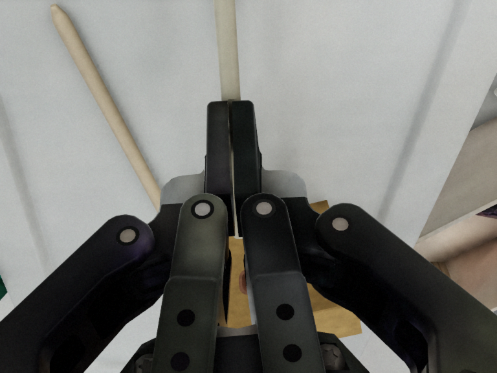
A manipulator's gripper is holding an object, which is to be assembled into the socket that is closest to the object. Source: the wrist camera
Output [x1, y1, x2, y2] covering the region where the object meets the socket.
[200, 220, 300, 320]
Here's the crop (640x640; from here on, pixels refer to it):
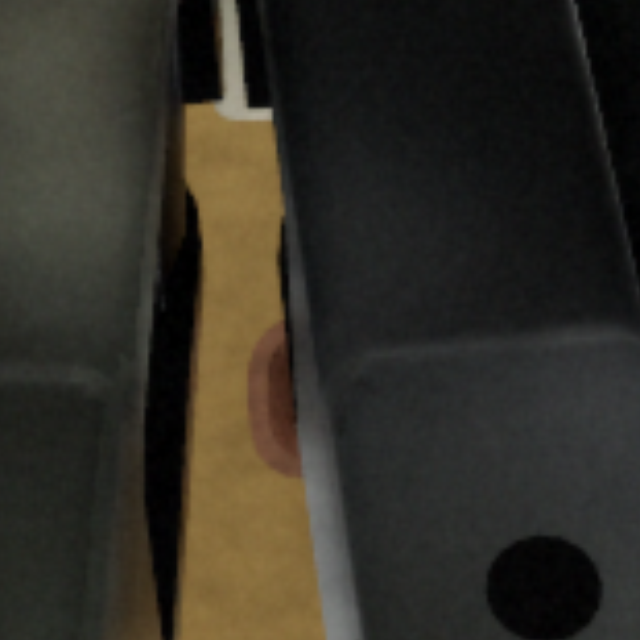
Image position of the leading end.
[259, 84]
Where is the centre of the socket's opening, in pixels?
[345, 386]
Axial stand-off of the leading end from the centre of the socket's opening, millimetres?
22.3 mm
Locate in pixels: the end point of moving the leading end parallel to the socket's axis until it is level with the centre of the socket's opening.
[339, 287]
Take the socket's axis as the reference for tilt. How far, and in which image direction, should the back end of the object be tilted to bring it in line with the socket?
11° to the left
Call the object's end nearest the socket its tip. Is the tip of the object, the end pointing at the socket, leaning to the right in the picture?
No
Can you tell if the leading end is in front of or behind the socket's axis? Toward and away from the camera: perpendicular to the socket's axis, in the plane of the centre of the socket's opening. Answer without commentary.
Behind
